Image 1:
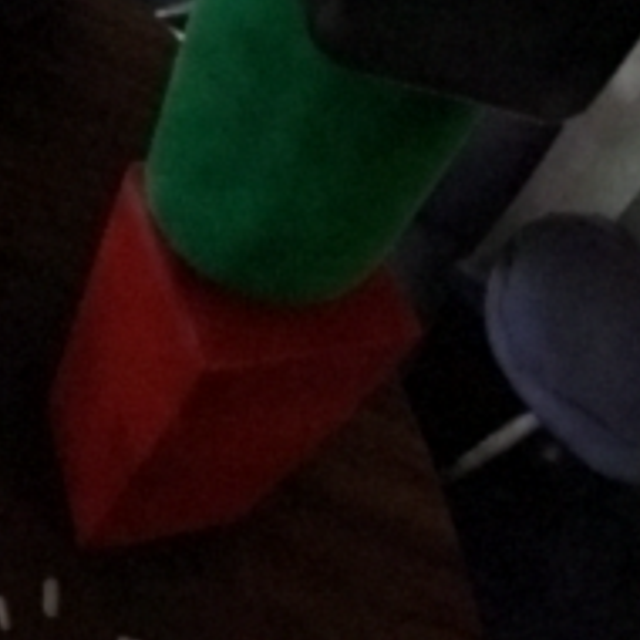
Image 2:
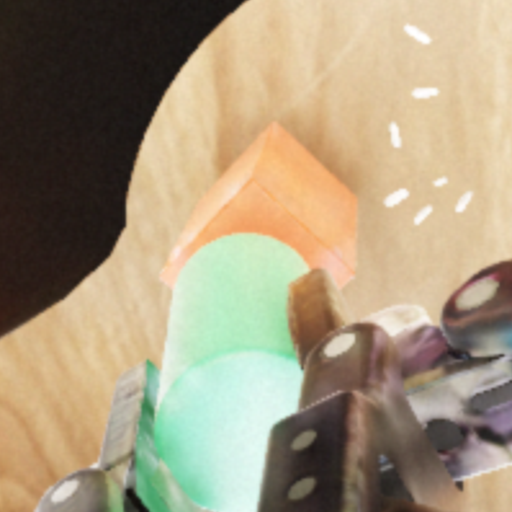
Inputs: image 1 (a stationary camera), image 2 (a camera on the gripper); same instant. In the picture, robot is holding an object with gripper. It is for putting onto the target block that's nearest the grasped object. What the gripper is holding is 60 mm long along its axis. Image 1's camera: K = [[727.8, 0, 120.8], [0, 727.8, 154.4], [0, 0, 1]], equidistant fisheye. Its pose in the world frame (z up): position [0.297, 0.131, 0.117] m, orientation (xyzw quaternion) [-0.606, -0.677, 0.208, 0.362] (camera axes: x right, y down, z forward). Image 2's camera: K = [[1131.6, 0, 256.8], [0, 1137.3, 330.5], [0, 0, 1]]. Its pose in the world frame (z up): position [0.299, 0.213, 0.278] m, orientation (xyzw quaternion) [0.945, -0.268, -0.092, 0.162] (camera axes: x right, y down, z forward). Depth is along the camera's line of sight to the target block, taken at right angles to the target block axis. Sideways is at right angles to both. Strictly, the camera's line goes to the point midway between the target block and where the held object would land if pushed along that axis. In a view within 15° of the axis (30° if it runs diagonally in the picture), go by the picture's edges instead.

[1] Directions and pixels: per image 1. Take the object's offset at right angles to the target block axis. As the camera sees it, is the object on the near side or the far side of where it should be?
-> the far side
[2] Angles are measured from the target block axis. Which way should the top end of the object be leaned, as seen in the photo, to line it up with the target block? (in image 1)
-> Right
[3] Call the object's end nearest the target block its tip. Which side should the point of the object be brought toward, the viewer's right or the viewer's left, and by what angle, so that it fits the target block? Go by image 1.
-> The viewer's left, 2°
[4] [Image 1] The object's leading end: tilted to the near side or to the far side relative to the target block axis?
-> Far side
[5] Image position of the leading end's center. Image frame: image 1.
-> x=268, y=197
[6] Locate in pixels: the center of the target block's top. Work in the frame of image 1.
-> x=278, y=247
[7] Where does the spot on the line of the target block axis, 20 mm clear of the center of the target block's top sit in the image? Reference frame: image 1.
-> x=354, y=113
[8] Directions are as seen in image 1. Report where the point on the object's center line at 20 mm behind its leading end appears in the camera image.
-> x=330, y=62
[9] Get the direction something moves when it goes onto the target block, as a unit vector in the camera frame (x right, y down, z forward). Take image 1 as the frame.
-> [-0.24, 0.72, 0.65]
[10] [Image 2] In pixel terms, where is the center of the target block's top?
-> x=256, y=276
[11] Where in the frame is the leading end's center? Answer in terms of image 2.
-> x=245, y=300
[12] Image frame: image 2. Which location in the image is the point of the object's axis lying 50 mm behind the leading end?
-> x=251, y=413
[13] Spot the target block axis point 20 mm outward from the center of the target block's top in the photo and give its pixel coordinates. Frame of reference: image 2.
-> x=246, y=310
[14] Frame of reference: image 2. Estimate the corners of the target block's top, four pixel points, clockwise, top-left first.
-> x=251, y=176, x=357, y=274, x=260, y=370, x=156, y=277
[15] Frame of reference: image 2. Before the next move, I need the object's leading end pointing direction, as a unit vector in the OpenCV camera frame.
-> [-0.03, -0.38, 0.92]
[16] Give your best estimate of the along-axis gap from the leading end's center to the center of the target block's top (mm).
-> 4 mm
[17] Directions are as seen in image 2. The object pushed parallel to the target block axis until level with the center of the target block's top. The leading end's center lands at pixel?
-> x=246, y=294
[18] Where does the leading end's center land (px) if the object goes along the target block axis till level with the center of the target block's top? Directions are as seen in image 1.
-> x=256, y=220
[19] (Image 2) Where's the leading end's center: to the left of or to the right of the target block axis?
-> Left
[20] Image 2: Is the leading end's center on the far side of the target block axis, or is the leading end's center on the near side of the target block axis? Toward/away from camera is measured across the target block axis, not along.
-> Far side
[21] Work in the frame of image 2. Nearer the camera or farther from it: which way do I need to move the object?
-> Nearer the camera.
